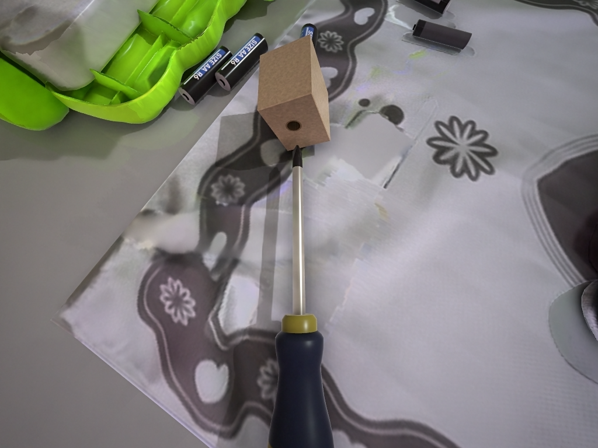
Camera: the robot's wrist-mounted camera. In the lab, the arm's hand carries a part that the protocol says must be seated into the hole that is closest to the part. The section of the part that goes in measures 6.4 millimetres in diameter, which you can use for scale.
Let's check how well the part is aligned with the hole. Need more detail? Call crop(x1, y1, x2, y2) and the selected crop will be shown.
crop(230, 110, 330, 210)
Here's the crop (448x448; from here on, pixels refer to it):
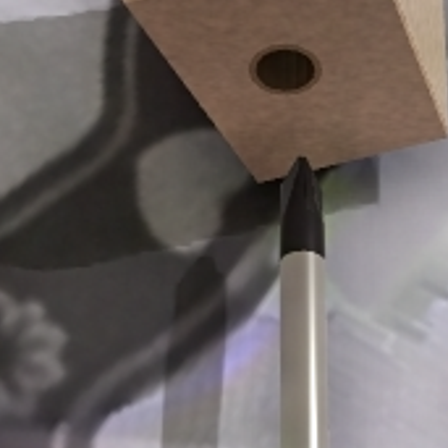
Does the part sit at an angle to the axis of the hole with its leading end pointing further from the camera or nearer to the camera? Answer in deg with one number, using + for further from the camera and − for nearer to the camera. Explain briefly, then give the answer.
If it were straight, the part would be seen about 55° from end-on
It's seen about 52° from end-on
Its rear end leans 55 - 52 = 3° nearer to the camera, so its leading end points further from the camera
=> 3
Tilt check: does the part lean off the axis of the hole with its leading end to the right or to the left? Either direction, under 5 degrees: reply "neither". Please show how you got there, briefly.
Leading end at [301, 159]
30 mm back along its center line: [303, 349]
If it were straight, that would be at [302, 355]
The difference has a component of 0.8 px to the right
At about 7.55 px/mm, that's 0.8 / 7.55 = 0.1 mm
Its rear end leans asin(0.1 / 30) = 0° that way
=> neither
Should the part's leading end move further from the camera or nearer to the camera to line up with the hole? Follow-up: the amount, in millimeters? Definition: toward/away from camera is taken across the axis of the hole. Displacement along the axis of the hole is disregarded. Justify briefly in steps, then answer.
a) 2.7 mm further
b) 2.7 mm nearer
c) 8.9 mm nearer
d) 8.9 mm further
Leading end at [301, 159], hole at [285, 70]
Gap along the axis ≈ 7.4 mm
Pushed straight in, it lands at [301, 113]
Its miss has a component of 43.3 px further from the camera
Scale that way ≈ 4.88 px/mm
Offset = 43.3 / 4.88 = 8.9 mm
=> c
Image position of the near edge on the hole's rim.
[284, 48]
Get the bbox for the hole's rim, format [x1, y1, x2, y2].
[255, 49, 314, 90]
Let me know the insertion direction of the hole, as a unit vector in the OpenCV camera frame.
[-0.01, -0.97, 0.26]
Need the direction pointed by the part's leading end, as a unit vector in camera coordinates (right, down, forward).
[-0.01, -0.95, 0.31]
